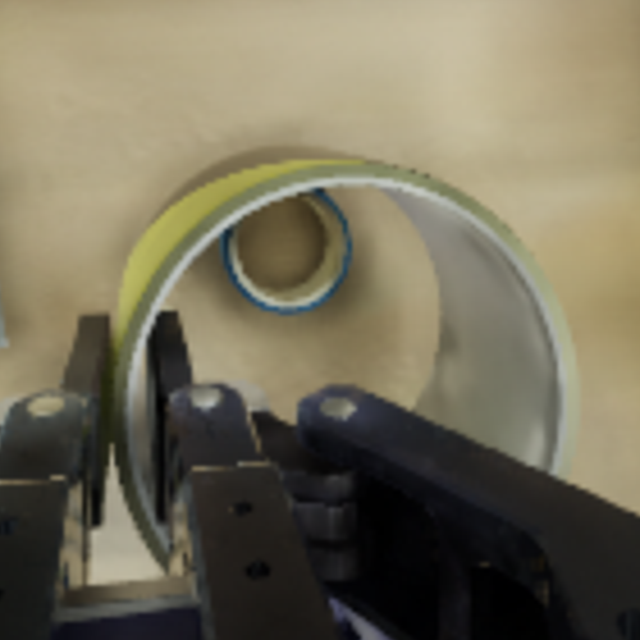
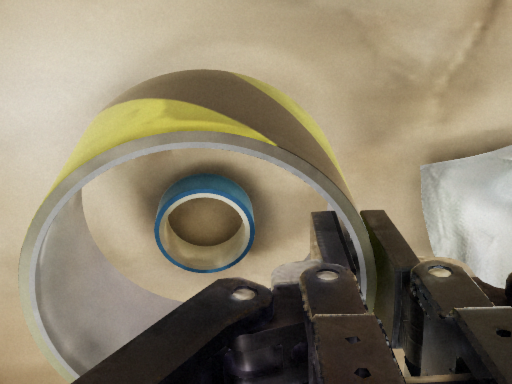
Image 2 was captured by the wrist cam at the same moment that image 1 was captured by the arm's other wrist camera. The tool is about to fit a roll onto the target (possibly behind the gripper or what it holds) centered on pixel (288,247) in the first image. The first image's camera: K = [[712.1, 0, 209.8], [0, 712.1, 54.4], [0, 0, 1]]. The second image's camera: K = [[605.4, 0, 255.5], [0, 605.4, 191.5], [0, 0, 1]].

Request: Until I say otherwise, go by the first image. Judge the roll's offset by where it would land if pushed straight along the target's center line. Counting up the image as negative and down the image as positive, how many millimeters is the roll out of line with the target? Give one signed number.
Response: +16 mm
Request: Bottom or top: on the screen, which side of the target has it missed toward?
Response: bottom
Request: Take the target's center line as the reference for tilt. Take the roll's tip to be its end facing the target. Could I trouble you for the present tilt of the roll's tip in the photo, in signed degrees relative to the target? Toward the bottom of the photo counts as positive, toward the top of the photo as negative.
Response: -4°
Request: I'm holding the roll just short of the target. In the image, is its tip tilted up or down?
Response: Up
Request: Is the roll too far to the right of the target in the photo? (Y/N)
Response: N
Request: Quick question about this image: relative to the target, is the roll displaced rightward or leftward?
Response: It's displaced leftward.
